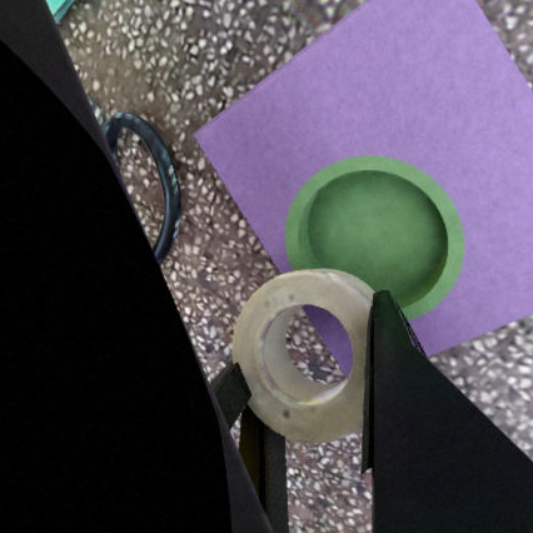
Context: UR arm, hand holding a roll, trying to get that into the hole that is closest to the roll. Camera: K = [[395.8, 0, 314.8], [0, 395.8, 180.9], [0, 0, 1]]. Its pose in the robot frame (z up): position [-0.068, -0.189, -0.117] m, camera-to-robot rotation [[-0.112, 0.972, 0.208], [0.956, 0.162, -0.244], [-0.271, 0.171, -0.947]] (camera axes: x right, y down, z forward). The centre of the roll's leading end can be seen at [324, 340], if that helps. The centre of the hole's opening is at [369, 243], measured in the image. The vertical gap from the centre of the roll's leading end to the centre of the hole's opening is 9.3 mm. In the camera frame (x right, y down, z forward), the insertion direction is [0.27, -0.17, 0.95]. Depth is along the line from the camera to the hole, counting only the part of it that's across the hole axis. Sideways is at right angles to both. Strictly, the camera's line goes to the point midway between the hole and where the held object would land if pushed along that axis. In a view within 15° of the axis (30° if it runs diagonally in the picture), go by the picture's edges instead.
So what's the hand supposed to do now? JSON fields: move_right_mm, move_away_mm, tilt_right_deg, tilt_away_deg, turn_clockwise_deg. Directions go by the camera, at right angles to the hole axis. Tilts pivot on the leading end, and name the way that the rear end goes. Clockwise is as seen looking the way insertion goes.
{"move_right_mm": 0.2, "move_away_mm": -30.2, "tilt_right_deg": 10, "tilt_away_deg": 18, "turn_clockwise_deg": 0}
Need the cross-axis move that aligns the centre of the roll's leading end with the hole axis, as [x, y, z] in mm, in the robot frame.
[-29.2, 7.8, 0.0]
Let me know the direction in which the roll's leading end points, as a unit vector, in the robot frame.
[0.34, 0.08, -0.94]
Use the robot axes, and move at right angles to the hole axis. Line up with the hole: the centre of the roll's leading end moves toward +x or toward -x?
-x
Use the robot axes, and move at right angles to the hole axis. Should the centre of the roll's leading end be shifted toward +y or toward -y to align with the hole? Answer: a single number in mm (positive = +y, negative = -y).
7.8
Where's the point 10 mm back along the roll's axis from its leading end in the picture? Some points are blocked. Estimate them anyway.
[314, 347]
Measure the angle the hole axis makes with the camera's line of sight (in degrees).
20
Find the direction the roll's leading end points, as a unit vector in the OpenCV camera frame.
[0.30, 0.19, 0.94]
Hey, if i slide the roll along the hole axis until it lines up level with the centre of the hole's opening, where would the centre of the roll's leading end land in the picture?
[331, 324]
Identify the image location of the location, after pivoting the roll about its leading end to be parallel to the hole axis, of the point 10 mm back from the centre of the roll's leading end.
[315, 360]
